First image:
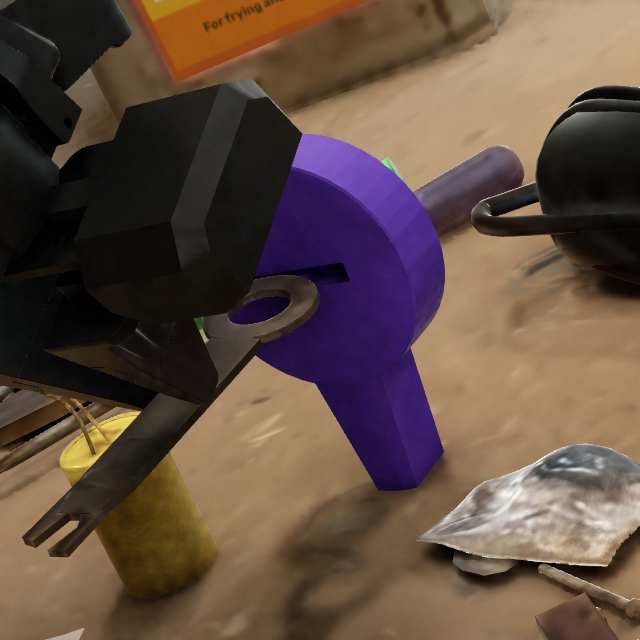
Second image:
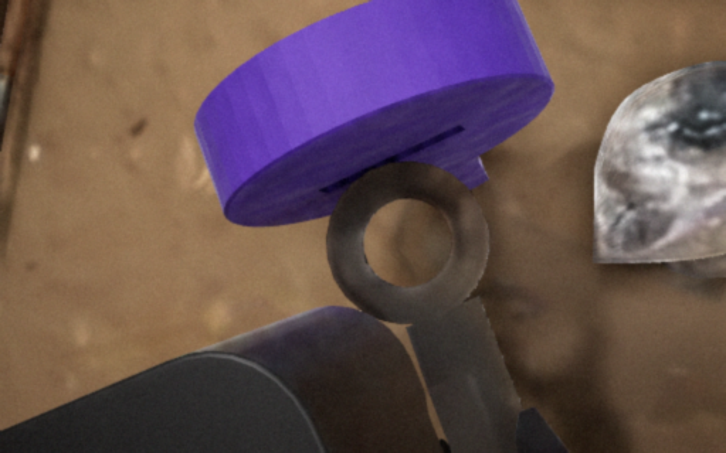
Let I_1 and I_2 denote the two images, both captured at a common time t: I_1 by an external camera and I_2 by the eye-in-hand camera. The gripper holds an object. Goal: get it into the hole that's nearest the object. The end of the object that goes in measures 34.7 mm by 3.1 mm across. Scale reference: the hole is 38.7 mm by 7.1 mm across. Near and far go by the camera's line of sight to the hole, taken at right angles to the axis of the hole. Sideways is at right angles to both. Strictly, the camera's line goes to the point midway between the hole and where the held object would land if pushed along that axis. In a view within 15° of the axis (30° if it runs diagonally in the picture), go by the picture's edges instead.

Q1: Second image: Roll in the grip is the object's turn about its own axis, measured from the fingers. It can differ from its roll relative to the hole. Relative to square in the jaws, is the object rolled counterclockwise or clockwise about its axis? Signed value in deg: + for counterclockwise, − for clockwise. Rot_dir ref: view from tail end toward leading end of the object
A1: -10
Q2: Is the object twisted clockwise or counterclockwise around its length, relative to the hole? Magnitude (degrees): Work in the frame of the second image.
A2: 9° clockwise
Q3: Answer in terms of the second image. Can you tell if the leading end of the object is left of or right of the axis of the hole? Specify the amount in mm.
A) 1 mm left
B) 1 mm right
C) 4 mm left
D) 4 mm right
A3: C
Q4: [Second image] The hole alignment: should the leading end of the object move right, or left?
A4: right
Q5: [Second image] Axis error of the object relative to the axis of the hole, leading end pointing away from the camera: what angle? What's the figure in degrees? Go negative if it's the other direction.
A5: -2
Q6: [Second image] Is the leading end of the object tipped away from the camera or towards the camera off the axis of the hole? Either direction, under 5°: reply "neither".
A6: neither
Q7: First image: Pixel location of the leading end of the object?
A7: (289,278)
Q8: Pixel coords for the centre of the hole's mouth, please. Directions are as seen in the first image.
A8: (299,279)
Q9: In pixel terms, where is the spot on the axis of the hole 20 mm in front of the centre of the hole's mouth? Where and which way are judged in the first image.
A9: (270,310)
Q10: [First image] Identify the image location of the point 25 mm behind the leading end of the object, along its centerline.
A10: (252,319)
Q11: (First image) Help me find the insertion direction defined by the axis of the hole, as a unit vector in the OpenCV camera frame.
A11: [0.47, -0.52, 0.71]
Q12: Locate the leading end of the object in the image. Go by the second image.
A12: (378,168)
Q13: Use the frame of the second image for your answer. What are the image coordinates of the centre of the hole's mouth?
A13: (391,160)
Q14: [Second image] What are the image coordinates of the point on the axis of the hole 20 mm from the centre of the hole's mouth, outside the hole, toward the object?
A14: (420,235)
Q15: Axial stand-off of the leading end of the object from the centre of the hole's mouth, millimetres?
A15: 1 mm
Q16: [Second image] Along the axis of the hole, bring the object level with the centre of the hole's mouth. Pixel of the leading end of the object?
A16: (377,165)
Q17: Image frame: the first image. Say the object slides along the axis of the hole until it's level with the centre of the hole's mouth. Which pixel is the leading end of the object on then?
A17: (290,277)
